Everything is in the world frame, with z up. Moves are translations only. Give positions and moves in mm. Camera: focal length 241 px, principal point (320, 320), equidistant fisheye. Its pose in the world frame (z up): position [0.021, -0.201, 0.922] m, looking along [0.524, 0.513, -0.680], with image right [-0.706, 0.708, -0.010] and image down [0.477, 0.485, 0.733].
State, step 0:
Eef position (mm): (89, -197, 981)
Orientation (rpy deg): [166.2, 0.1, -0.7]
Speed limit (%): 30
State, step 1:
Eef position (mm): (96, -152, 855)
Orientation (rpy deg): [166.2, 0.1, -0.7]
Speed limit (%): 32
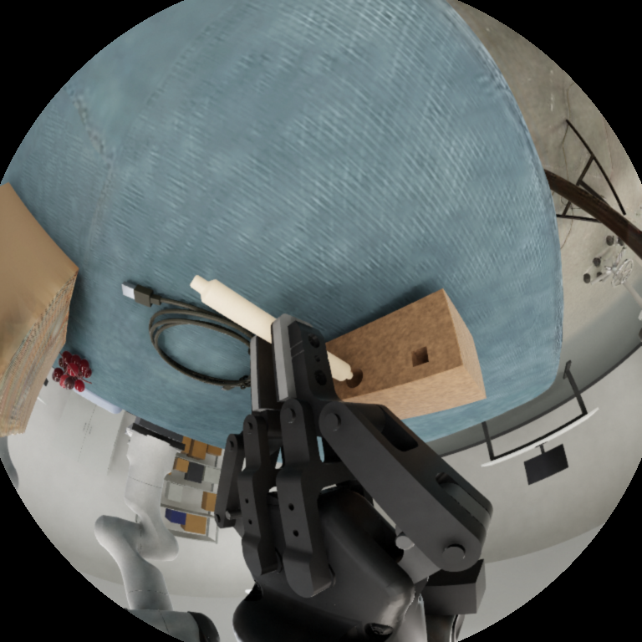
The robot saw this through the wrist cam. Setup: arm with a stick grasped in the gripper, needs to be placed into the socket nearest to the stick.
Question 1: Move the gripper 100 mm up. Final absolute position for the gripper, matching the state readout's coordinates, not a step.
(96, -152, 955)
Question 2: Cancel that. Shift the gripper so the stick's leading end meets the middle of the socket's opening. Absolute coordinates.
(95, -150, 856)
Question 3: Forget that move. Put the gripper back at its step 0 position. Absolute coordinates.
(89, -197, 981)
